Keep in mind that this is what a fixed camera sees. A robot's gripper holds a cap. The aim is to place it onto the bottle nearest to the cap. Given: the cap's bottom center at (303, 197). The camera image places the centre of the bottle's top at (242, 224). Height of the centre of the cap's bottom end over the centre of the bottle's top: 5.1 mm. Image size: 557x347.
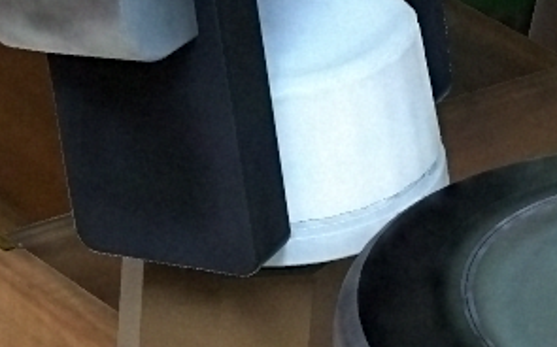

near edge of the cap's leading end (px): (299, 267)
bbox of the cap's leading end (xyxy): [159, 131, 448, 268]
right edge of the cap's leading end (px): (450, 183)
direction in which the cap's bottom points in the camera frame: [0.13, 0.87, 0.47]
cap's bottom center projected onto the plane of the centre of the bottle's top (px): (300, 241)
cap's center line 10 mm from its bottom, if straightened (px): (311, 109)
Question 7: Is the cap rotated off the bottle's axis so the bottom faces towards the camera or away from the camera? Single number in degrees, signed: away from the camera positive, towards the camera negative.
1
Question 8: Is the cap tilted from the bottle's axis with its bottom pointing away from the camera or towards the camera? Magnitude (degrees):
1 degree away
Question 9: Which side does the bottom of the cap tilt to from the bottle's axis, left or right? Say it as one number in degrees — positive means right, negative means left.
11
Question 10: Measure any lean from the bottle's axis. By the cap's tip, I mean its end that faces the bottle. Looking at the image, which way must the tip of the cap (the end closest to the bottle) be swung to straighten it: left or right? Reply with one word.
left
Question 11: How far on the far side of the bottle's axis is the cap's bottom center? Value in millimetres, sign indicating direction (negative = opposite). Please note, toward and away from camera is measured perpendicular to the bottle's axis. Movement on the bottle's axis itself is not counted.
-3
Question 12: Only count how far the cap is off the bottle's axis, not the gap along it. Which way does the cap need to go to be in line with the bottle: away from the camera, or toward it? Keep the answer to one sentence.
It needs to go away from the camera.
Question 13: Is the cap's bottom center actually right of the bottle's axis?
yes
